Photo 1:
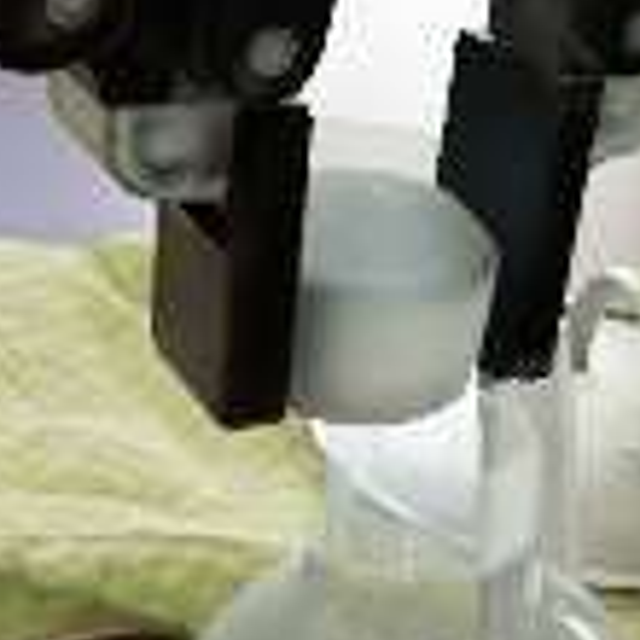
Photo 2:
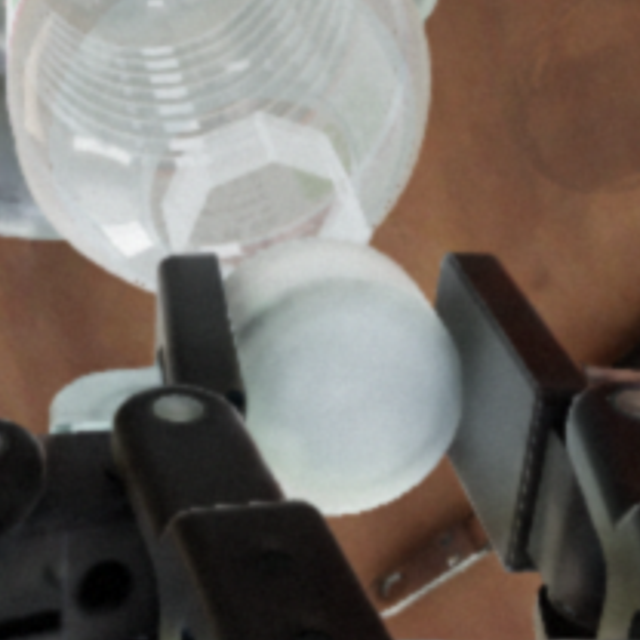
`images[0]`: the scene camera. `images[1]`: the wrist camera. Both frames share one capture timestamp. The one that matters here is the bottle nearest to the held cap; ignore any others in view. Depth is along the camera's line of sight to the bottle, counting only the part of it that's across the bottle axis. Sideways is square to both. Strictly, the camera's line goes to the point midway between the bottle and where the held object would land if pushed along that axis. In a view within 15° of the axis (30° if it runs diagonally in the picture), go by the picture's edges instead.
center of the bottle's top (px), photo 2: (271, 242)
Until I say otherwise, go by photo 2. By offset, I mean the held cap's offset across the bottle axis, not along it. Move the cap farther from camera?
No
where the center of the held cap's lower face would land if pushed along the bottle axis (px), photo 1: (344, 393)
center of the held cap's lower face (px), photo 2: (312, 351)
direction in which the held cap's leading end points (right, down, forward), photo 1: [-0.28, 0.81, 0.51]
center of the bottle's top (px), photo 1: (434, 431)
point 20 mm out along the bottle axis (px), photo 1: (445, 272)
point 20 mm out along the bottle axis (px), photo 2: (302, 323)
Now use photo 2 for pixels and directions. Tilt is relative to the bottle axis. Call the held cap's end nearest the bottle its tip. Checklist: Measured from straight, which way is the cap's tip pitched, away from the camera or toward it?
The tip is pitched 10.5° away from the camera.
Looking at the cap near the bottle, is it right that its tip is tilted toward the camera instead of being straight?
No
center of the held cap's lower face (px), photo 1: (346, 347)
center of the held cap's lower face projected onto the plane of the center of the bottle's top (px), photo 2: (303, 327)
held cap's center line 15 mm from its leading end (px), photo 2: (335, 397)
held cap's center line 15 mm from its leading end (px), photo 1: (367, 239)
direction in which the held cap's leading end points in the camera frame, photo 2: [-0.01, -0.33, 0.95]
